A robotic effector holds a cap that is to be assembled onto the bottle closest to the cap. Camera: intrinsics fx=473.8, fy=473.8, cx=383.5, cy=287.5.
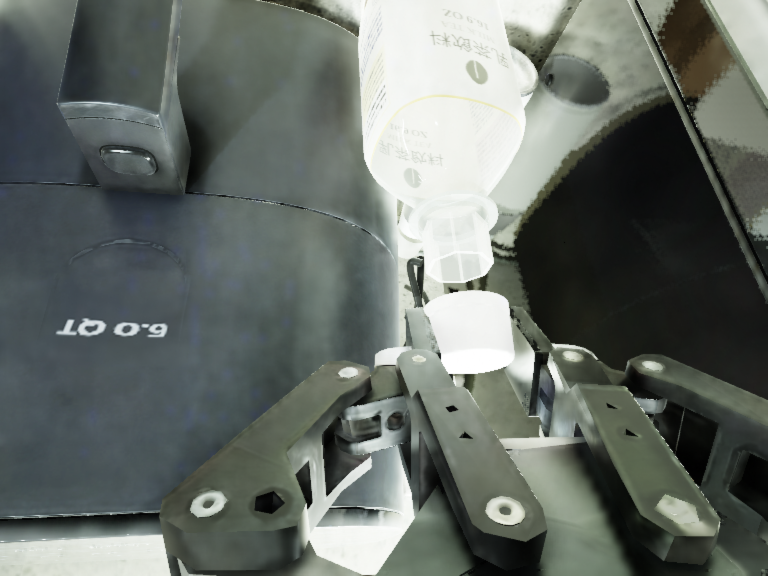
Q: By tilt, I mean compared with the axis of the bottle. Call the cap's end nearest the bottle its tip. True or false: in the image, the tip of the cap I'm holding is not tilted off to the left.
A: True
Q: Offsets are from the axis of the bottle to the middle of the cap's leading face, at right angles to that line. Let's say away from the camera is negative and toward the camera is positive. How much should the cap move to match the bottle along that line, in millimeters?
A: +4 mm
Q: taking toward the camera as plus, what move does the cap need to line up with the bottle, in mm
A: +4 mm
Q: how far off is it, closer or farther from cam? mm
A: farther, 4 mm
